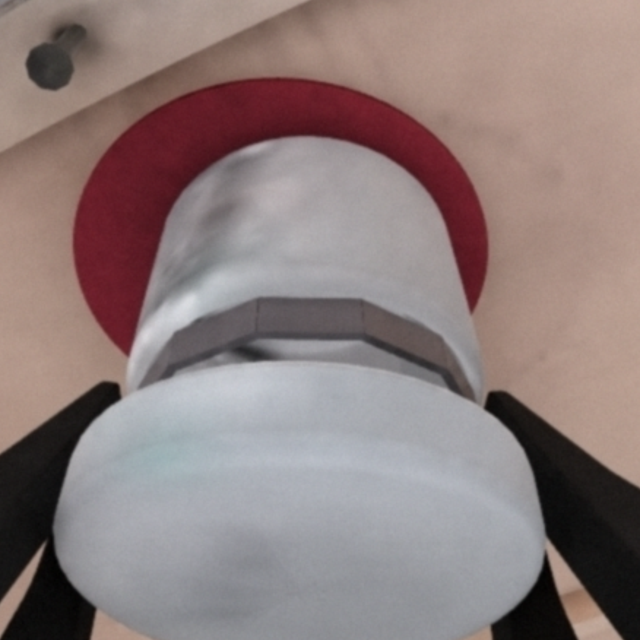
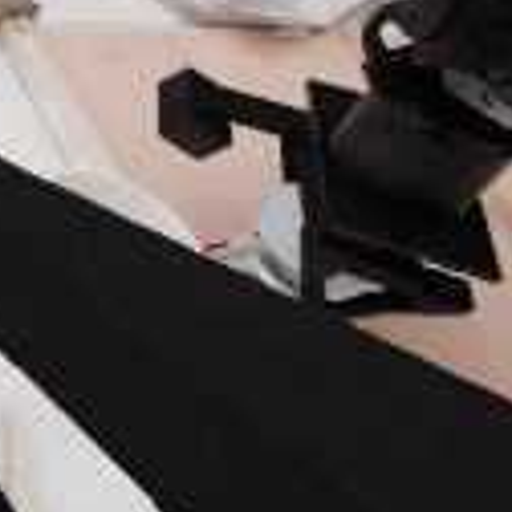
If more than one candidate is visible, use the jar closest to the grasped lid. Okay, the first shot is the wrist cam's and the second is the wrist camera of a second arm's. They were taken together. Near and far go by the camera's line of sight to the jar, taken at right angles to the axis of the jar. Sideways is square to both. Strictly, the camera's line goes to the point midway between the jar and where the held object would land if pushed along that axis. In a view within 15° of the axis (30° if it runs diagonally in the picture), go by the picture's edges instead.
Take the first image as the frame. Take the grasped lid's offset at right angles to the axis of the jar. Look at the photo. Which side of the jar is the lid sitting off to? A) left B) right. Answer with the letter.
A
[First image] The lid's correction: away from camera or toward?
Away from the camera.
